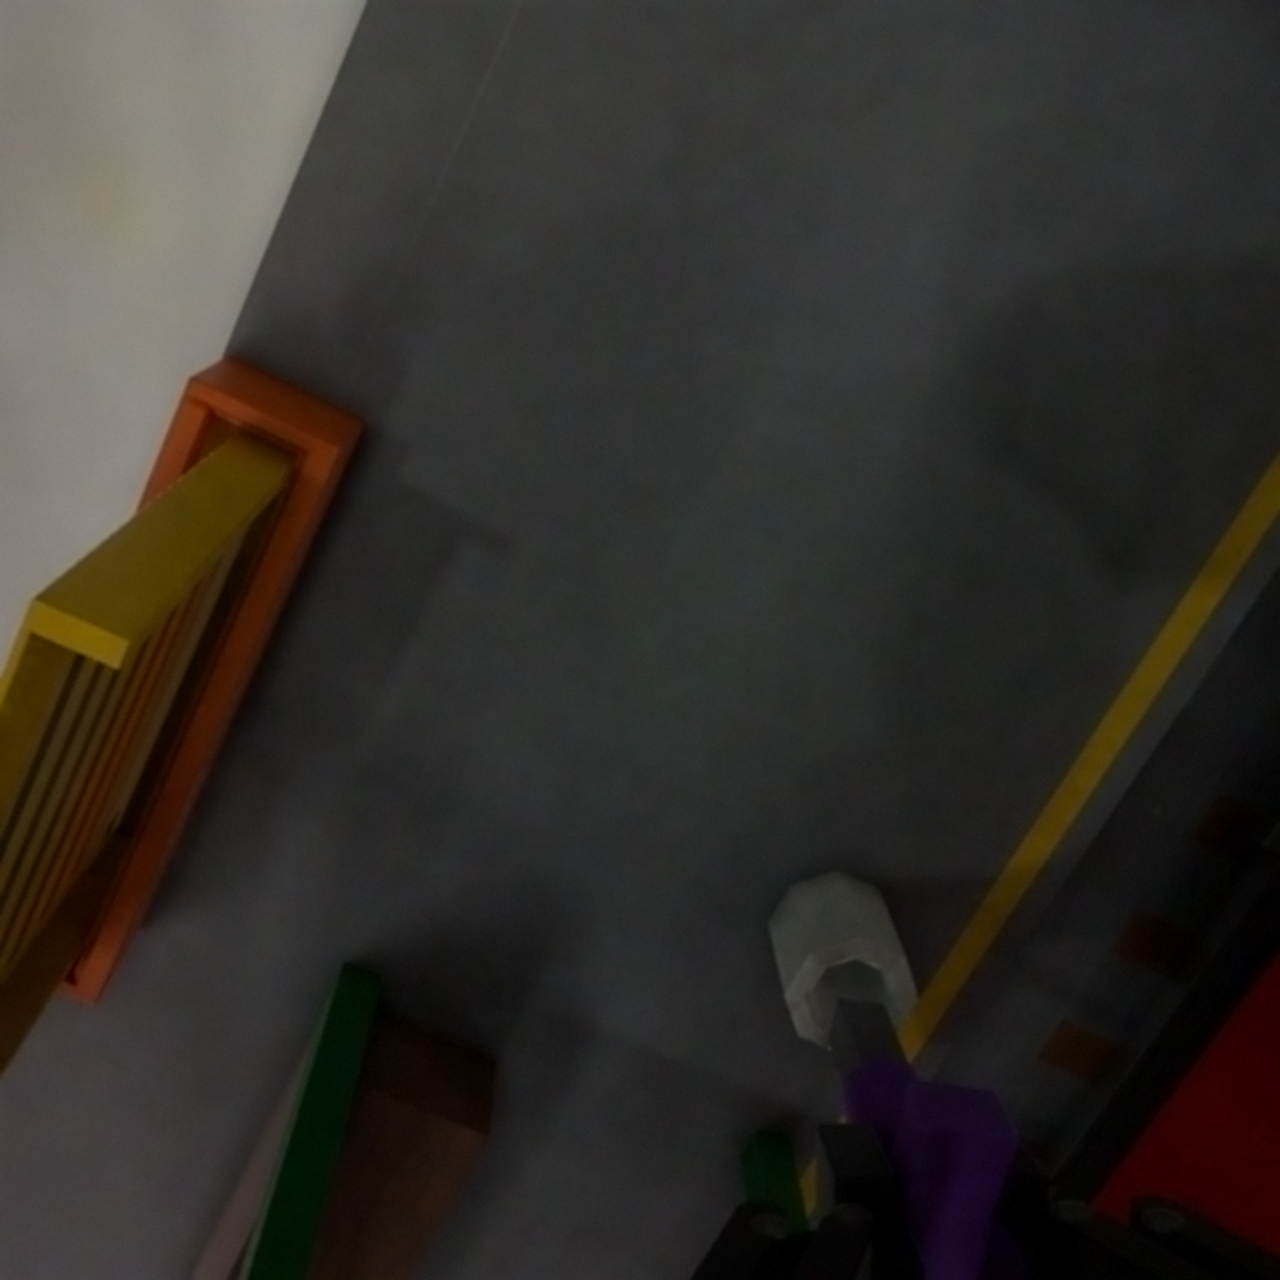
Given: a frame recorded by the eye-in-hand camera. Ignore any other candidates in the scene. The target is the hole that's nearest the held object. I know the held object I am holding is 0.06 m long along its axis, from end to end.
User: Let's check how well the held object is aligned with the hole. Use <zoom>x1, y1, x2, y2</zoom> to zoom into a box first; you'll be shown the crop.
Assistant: <zoom>690, 830, 990, 1130</zoom>
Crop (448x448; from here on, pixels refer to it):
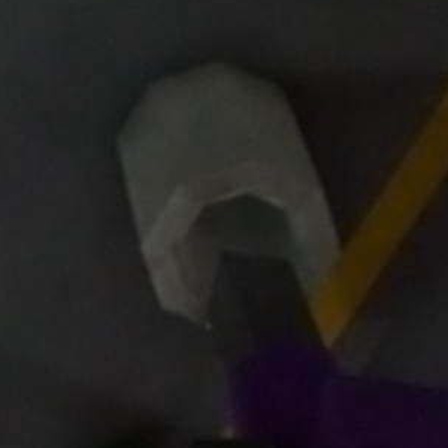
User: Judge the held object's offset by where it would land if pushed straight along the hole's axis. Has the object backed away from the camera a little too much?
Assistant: No
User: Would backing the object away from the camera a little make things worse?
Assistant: No
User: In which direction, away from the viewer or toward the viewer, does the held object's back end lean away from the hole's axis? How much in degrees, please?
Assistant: toward, 6°
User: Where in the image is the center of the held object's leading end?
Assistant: (244, 274)
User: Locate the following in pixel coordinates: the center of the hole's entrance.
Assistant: (242, 251)
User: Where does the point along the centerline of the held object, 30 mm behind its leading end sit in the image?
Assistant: (300, 428)
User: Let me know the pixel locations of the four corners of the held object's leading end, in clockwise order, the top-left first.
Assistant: (220, 242), (280, 251), (267, 305), (208, 297)
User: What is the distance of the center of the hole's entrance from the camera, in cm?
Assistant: 25.2 cm
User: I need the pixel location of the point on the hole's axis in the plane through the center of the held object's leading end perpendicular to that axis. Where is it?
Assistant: (259, 306)
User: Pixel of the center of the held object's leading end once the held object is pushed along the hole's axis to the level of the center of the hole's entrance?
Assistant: (227, 219)
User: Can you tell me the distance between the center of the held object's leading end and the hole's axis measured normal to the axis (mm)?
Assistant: 4.7 mm
